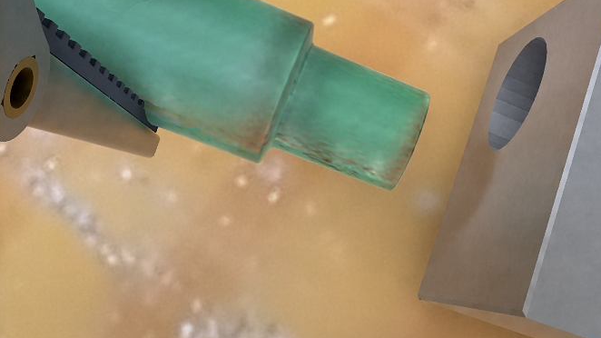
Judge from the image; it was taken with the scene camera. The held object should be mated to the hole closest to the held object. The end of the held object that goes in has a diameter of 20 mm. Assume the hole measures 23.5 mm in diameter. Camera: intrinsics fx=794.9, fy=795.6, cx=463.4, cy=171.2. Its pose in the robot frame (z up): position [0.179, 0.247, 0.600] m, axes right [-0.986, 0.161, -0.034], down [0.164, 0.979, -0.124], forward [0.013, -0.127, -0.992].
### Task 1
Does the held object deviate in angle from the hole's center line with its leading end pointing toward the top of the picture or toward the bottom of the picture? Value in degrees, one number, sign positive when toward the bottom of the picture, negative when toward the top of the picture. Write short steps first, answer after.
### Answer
Leading end at x=410, y=142
50 mm back along its center line: x=143, y=39
If it were straight, that would be at x=140, y=36
The difference has a component of 3.1 px toward the bottom of the picture
At about 5.83 px/mm, that's 3.1 / 5.83 = 0.5 mm
Its back end leans asin(0.5 / 50) = 1° that way, so its leading end points toward the top of the picture
Answer: -1
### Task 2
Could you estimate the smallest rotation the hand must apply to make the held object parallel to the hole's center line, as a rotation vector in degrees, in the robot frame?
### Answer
[-2, -4, 0]
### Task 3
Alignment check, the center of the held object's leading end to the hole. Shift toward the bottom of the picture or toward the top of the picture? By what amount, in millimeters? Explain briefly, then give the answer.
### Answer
Leading end at x=410, y=142, hole at x=516, y=93
Gap along the axis ≈ 16.2 mm
Pushed straight in, it lands at x=487, y=173
Its miss has a component of 84.3 px toward the bottom of the picture
Scale that way ≈ 5.19 px/mm
Offset = 84.3 / 5.19 = 16.2 mm
Answer: up, 16.2 mm
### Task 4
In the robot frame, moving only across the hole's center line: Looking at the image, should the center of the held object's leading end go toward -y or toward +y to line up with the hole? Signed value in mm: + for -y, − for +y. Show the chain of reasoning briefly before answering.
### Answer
Move toward the bottom of the picture ≈ -16.2 mm, along [0.53, 0.83, -0.16]
Move further from the camera ≈ 2.7 mm, along [0.22, -0.32, -0.92]
y: -16.2 × 0.83 + 2.7 × -0.32 = -14.3 mm
Answer: +14.3
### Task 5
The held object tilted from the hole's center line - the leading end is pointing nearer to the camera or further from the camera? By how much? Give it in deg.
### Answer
nearer, 4 deg
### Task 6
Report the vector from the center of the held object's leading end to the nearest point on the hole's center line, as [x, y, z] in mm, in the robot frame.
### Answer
[-8.0, -14.4, 0.1]
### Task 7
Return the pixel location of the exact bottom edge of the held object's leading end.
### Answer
x=391, y=192
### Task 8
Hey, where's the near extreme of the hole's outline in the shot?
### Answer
x=535, y=98
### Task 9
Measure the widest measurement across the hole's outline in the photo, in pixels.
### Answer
122 px
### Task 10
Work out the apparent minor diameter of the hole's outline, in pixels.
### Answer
36 px
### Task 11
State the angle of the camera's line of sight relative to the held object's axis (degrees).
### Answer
82 deg
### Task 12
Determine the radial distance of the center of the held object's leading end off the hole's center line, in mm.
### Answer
16.4 mm
